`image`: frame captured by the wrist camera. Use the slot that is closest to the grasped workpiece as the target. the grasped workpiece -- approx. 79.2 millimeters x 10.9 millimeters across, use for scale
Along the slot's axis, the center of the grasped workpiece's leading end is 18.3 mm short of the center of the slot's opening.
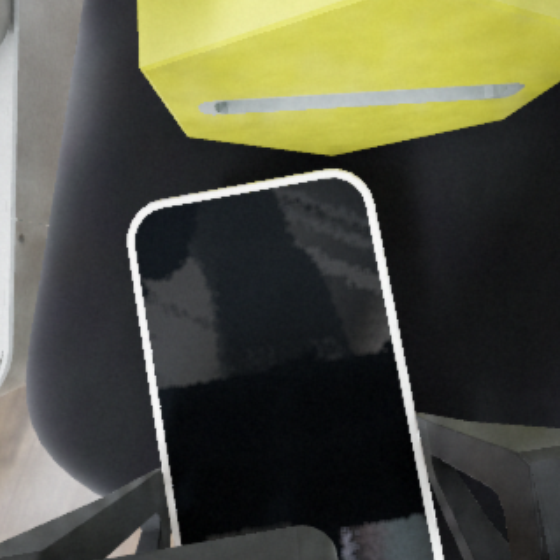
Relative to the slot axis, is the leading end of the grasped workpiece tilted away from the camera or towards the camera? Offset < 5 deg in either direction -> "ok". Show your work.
If it were straight, the grasped workpiece would be seen about 81° from end-on
It's seen about 81° from end-on
Its rear end leans 81 - 81 = 0°
Answer: ok
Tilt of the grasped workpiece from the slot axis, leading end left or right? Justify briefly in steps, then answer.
Leading end at (243, 185)
50 mm back along its center line: (270, 340)
If it were straight, that would be at (250, 342)
The difference has a component of 19.8 px right
At about 3.17 px/mm, that's 19.8 / 3.17 = 6.2 mm
Its rear end leans asin(6.2 / 50) = 7° that way, so its leading end points left
Answer: left
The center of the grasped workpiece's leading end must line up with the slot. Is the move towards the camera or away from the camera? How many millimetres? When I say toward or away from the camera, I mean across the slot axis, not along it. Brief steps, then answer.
Leading end at (243, 185), slot at (358, 99)
Gap along the axis ≈ 18.3 mm
Pushed straight in, it lands at (240, 129)
Its miss has a component of 21.7 px away from the camera
Scale that way ≈ 0.94 px/mm
Offset = 21.7 / 0.94 = 23.1 mm
Answer: towards, 23.1 mm
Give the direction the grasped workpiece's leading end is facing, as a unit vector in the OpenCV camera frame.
[-0.17, -0.98, 0.08]
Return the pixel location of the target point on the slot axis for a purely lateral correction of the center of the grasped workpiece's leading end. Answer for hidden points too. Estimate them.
(362, 164)
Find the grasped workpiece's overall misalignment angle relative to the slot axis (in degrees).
7 deg
